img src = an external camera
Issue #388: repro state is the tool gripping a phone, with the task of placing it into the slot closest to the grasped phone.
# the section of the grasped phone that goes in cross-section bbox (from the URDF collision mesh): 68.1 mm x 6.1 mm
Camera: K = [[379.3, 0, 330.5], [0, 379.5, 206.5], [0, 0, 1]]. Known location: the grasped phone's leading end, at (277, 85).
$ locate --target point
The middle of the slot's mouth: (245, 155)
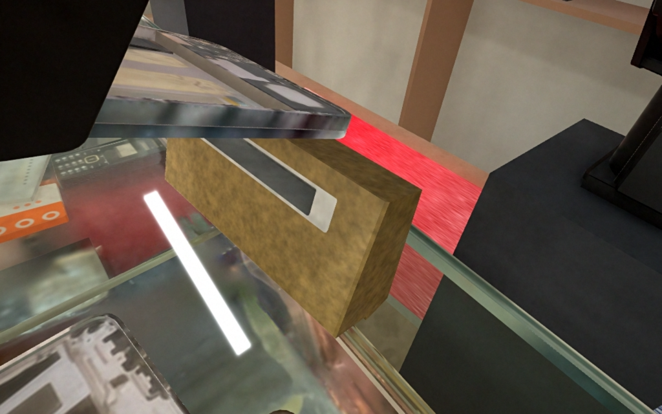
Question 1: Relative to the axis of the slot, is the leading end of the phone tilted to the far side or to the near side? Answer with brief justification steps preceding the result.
Leading end at (277, 85)
30 mm back along its center line: (186, 71)
If it were straight, that would be at (186, 82)
The difference has a component of 1.7 px to the near side
At about 2.13 px/mm, that's 1.7 / 2.13 = 0.8 mm
Its tail end leans asin(0.8 / 30) = 2° that way, so its leading end points to the far side
Answer: Far side

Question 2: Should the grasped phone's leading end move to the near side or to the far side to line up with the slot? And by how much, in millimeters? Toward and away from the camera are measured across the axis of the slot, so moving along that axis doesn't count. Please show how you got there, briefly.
Leading end at (277, 85), slot at (245, 155)
Gap along the axis ≈ 5.1 mm
Pushed straight in, it lands at (289, 85)
Its miss has a component of 50.8 px to the near side
Scale that way ≈ 1.88 px/mm
Offset = 50.8 / 1.88 = 27.0 mm
Answer: 27.0 mm to the far side

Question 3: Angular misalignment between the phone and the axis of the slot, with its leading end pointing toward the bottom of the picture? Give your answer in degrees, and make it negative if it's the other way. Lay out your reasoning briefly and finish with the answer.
Leading end at (277, 85)
30 mm back along its center line: (186, 71)
If it were straight, that would be at (186, 82)
The difference has a component of 10.9 px toward the top of the picture
At about 4.31 px/mm, that's 10.9 / 4.31 = 2.5 mm
Its tail end leans asin(2.5 / 30) = 5° that way, so its leading end points toward the bottom of the picture
Answer: +5

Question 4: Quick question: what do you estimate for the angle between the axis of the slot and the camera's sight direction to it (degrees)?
54

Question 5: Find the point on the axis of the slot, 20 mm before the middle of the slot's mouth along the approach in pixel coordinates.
(197, 162)

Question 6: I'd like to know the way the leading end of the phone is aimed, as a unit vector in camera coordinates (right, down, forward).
[0.63, -0.14, 0.76]

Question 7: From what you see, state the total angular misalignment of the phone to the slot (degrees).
5
